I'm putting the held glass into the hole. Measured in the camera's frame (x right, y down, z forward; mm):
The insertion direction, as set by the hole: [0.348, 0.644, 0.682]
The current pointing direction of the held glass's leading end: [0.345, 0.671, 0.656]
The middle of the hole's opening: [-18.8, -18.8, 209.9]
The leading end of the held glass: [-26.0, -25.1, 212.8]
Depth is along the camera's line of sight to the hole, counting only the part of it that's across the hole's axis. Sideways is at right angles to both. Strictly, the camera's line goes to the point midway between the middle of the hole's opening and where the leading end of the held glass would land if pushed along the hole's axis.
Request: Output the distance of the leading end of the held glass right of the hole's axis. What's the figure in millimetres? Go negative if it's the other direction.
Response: -3
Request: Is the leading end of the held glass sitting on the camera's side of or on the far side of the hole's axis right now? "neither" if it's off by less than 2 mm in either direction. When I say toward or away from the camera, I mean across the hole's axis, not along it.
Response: Far side
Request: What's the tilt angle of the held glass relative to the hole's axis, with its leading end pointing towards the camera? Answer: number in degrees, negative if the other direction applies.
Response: 1.9
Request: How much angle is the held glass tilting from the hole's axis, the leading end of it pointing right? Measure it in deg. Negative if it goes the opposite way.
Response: -1.0
